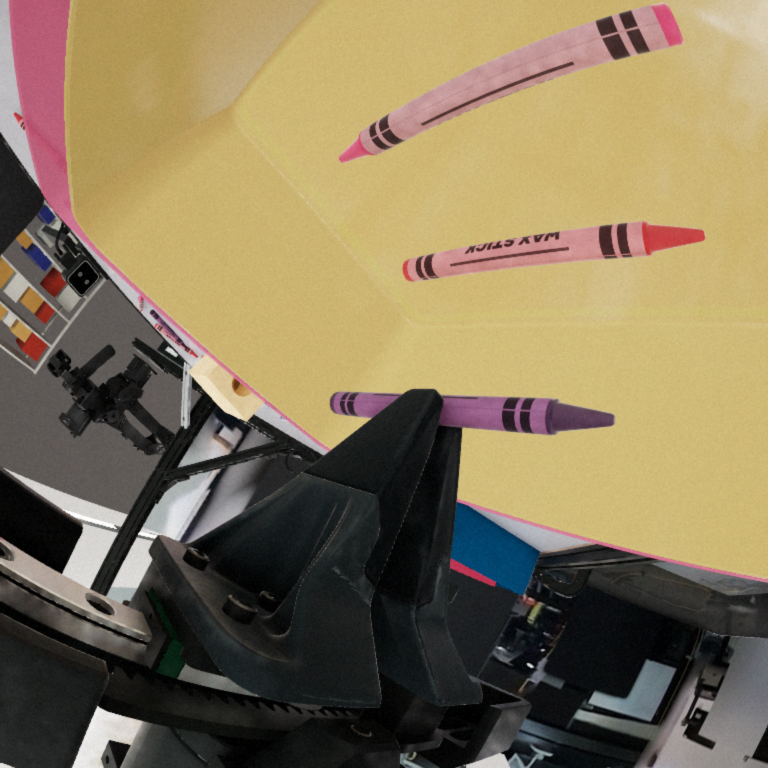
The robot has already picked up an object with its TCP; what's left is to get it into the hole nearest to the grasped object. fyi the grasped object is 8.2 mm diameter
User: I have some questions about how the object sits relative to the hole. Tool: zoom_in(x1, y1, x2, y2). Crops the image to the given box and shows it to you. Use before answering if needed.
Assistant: zoom_in(190, 280, 420, 510)
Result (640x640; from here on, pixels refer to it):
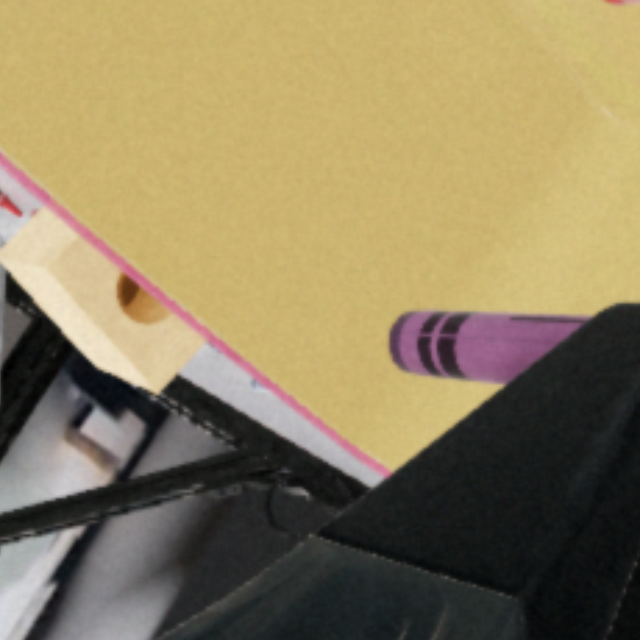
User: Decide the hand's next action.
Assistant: Tilt the object's tail end 5° toward the bottom of the picture, pivoting on its leading end. Shift the object 2 mm toward the viewer. Then slide it straight in.
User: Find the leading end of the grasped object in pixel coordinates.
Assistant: [411, 342]
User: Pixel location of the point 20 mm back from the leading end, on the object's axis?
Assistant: [516, 349]
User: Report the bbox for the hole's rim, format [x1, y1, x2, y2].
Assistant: [116, 253, 181, 324]
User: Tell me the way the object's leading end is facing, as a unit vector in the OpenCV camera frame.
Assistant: [-0.68, -0.01, 0.73]
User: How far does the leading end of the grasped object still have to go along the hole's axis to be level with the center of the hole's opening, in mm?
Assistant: 84 mm
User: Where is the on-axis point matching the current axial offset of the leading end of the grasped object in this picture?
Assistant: [397, 345]
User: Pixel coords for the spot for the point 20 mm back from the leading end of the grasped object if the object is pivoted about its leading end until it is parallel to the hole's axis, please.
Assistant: [513, 363]
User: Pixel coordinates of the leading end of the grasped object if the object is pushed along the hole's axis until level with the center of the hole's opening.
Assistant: [159, 287]
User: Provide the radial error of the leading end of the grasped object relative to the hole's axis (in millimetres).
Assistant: 2 mm
